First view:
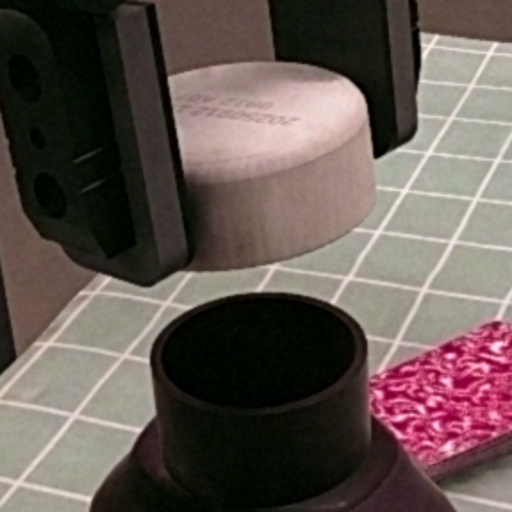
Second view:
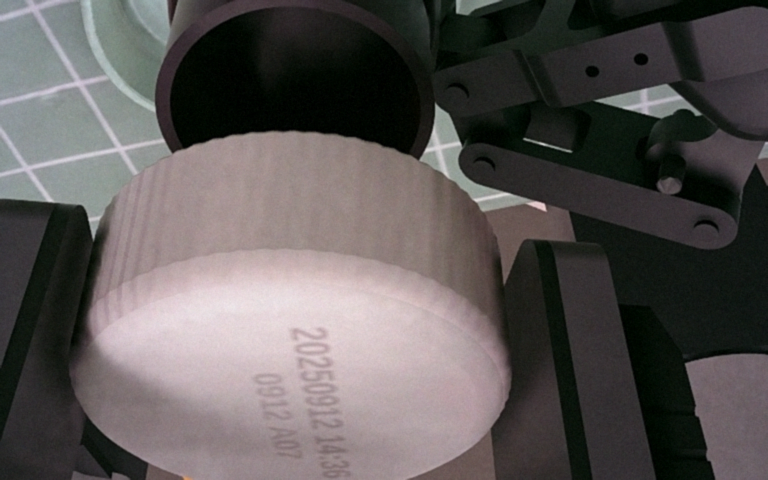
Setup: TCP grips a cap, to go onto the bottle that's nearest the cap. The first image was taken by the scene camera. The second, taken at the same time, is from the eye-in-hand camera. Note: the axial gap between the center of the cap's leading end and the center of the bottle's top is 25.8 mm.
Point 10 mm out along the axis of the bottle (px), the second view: (292, 170)
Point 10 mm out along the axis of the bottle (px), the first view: (253, 294)
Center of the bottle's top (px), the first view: (257, 348)
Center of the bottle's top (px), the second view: (296, 118)
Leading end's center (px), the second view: (300, 273)
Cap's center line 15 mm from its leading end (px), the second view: (293, 401)
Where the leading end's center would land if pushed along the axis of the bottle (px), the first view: (248, 352)
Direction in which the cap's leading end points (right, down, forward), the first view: [0.15, 0.89, 0.43]
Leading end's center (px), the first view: (237, 208)
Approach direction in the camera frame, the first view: [0.09, 0.87, 0.49]
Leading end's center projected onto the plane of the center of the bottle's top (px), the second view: (310, 120)
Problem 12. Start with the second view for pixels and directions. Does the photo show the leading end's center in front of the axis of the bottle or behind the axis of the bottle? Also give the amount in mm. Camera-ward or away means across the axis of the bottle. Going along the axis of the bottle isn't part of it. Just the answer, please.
Behind, 0.3 mm
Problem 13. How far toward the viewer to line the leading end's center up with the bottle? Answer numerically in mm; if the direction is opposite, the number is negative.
0.3
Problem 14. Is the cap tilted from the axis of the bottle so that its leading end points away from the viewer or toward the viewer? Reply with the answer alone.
Toward
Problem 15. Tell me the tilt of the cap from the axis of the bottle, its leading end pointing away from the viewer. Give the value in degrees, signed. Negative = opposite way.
-5
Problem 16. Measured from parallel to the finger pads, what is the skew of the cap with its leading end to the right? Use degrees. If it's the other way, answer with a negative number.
-1
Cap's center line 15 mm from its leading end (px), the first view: (223, 114)
